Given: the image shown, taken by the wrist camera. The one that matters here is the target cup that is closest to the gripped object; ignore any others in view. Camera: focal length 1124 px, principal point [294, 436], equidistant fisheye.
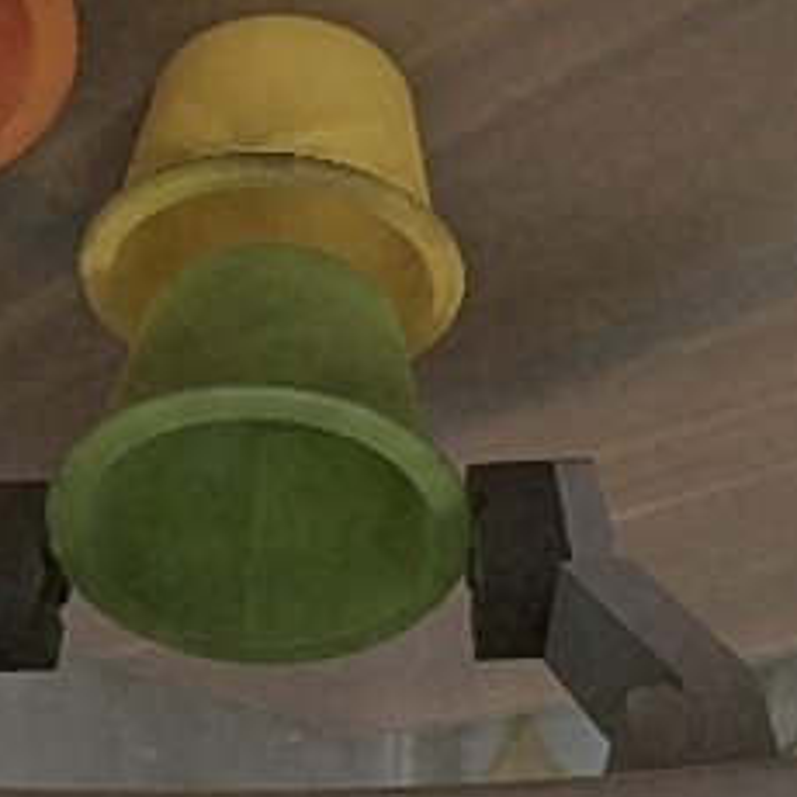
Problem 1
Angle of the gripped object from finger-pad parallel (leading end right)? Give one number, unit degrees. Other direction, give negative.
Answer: 1

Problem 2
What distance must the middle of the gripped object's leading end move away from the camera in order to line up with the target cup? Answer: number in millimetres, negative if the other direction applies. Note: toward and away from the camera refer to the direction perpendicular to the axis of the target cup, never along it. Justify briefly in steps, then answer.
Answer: Leading end at [271, 344], target cup at [270, 295]
Gap along the axis ≈ 8.5 mm
Pushed straight in, it lands at [274, 294]
Its miss has a component of 1.4 px toward the camera
Scale that way ≈ 3.98 px/mm
Offset = 1.4 / 3.98 = 0.4 mm
=> 0.4

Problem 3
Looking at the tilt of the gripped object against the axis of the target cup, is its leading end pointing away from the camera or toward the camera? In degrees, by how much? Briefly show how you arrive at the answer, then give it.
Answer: If it were straight, the gripped object would be seen about 57° from end-on
It's seen about 40° from end-on
Its back end leans 57 - 40 = 17° toward the camera, so its leading end points away from the camera
=> away, 17°
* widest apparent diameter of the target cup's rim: 324 px
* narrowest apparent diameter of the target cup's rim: 186 px
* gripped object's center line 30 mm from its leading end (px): [261, 502]
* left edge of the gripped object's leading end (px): [141, 335]
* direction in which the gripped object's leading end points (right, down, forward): [0.02, -0.70, 0.72]
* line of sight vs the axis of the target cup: 55°
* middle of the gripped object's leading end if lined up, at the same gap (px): [266, 345]
